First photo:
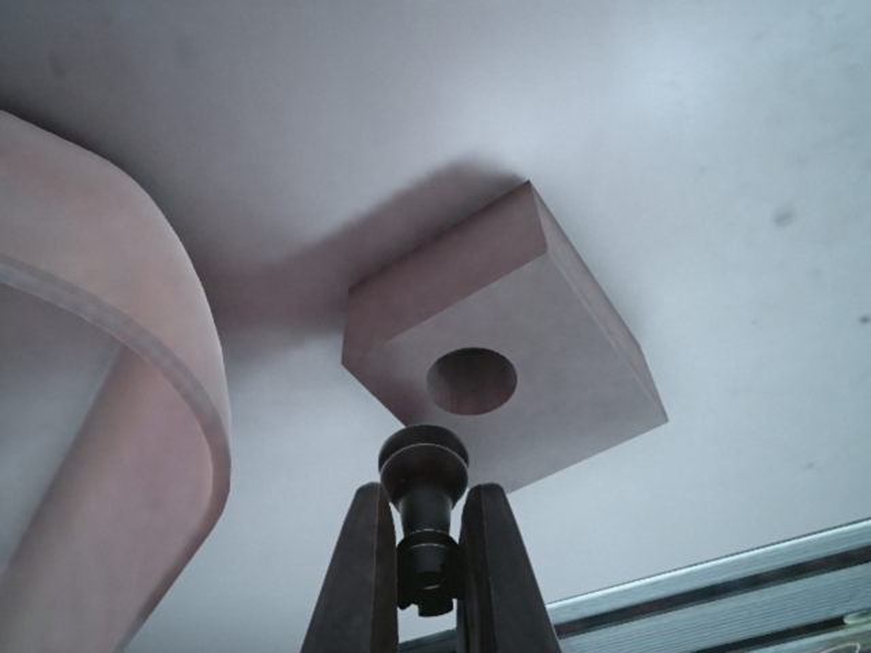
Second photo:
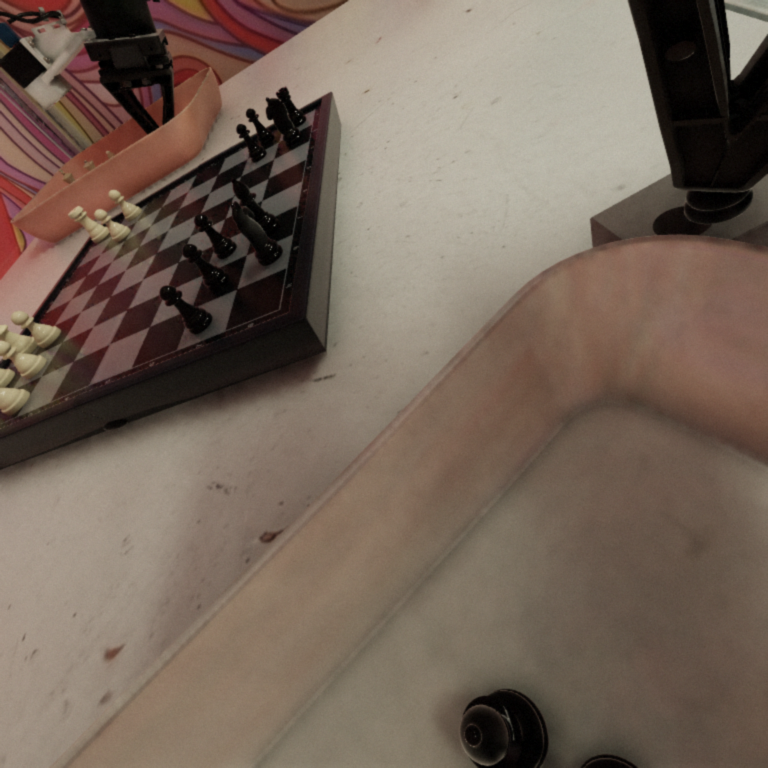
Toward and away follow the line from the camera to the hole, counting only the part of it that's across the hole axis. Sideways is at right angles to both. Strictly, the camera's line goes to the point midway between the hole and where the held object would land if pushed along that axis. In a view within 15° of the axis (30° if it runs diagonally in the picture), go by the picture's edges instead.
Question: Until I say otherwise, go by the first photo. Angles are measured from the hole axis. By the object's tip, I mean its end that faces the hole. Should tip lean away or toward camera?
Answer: toward
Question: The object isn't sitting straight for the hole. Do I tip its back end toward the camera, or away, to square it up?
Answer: Away
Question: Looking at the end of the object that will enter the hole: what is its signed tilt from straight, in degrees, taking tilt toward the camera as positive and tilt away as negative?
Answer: -4°
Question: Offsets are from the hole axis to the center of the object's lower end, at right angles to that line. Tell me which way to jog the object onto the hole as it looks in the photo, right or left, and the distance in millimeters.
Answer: Right, 7 millimeters
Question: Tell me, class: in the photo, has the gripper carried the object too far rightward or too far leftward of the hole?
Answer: It has carried it too far leftward.
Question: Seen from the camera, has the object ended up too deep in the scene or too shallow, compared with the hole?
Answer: Too deep
